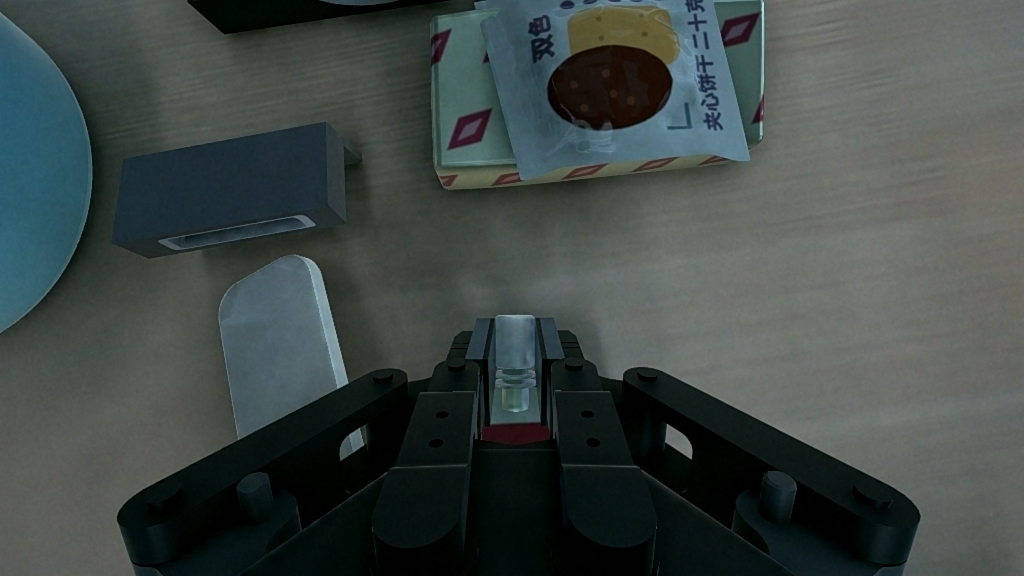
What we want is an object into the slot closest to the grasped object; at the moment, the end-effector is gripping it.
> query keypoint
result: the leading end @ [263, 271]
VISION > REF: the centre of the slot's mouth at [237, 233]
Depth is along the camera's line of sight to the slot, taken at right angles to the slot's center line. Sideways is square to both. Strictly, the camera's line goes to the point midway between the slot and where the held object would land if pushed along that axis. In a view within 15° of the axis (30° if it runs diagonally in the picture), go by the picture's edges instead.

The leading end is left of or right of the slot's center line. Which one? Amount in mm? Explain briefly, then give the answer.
Leading end at [263, 271], slot at [237, 233]
Gap along the axis ≈ 9.9 mm
Pushed straight in, it lands at [264, 249]
Its miss has a component of 26.8 px right
Scale that way ≈ 2.84 px/mm
Offset = 26.8 / 2.84 = 9.4 mm
So: 9.4 mm right
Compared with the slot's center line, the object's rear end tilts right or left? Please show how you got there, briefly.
Leading end at [263, 271]
50 mm back along its center line: [286, 384]
If it were straight, that would be at [260, 390]
The difference has a component of 25.5 px right
At about 2.94 px/mm, that's 25.5 / 2.94 = 8.7 mm
Its rear end leans asin(8.7 / 50) = 10° that way, so its leading end points left
So: right
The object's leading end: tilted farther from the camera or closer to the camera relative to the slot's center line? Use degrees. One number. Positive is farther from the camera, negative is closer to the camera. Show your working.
If it were straight, the object would be seen about 68° from end-on
It's seen about 63° from end-on
Its rear end leans 68 - 63 = 5° closer to the camera, so its leading end points farther from the camera
So: 5
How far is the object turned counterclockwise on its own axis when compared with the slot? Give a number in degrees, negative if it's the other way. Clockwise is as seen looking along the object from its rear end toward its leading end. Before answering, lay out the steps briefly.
Across its leading end, its midline runs from [232, 289] to [296, 252]
Matched to the slot, that would run from [222, 286] to [304, 256]
So it's rolled about 16° counterclockwise
So: 16
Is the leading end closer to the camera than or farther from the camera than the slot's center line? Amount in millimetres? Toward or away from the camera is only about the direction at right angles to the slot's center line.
14.4 mm farther
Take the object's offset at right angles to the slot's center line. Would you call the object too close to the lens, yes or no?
No
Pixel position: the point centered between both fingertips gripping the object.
[321, 509]
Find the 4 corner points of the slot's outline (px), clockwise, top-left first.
[165, 239], [295, 216], [307, 226], [183, 248]
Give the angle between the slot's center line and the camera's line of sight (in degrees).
64
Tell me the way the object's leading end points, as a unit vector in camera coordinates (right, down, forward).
[-0.35, -0.89, 0.29]
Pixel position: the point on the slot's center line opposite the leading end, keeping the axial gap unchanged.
[236, 256]
